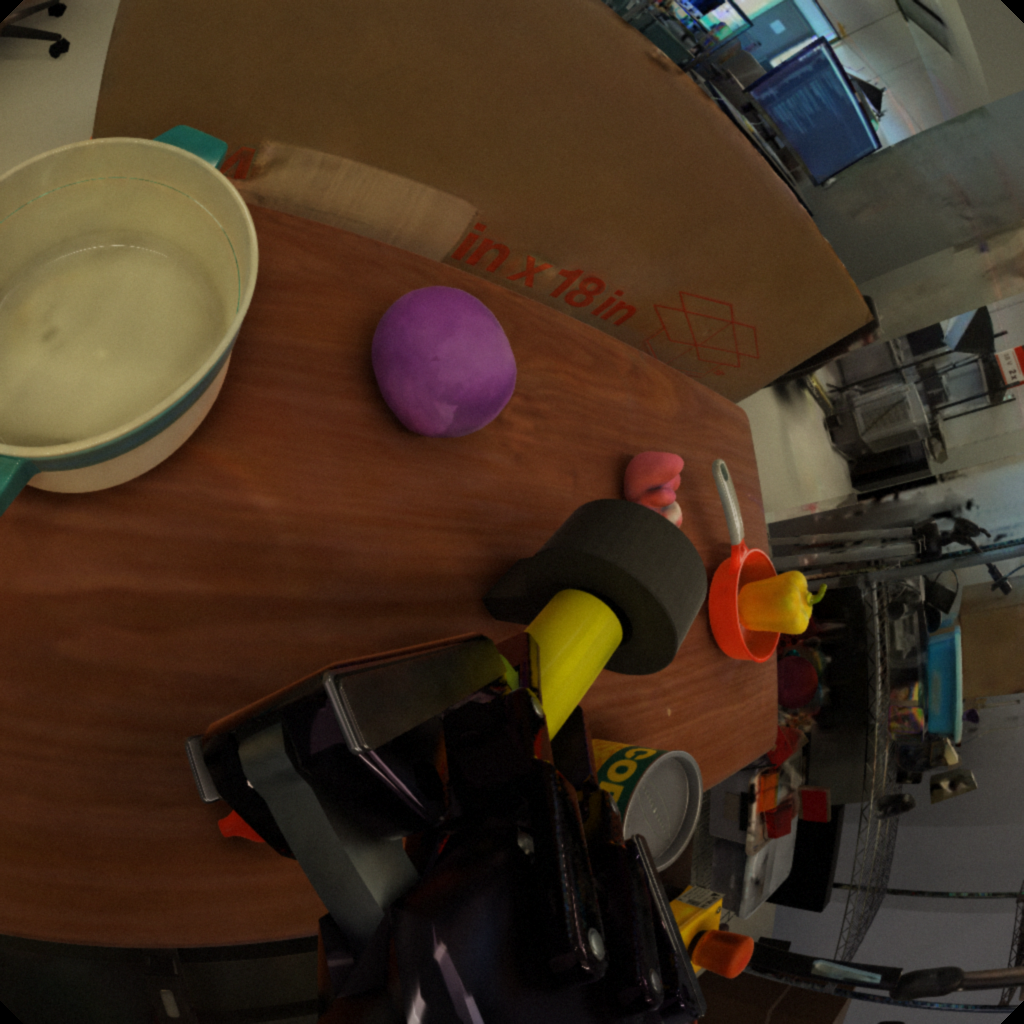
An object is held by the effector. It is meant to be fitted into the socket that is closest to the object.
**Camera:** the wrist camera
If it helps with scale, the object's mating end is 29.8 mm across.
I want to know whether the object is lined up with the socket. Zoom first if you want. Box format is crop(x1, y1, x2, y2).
crop(520, 510, 700, 690)
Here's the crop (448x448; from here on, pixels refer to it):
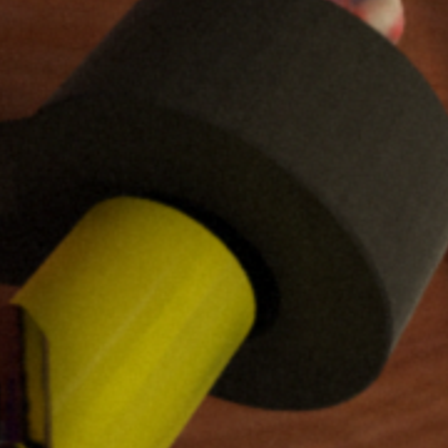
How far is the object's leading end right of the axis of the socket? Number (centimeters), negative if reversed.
-0.22
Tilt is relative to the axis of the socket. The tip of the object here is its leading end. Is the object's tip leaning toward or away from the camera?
It's leaning away from the camera.
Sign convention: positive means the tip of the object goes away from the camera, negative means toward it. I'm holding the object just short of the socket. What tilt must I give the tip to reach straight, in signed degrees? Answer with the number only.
-3
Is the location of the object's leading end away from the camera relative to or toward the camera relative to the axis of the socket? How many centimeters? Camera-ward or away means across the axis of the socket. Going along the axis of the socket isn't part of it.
Toward, 0.31 cm
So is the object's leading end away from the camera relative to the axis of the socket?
No
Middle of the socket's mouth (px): (188, 268)
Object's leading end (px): (166, 274)
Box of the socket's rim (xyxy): [101, 190, 279, 339]
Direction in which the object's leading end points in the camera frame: [0.58, -0.52, 0.63]
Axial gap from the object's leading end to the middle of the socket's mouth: 0.52 cm
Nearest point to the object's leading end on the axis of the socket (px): (171, 292)
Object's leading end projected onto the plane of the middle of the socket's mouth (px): (183, 250)
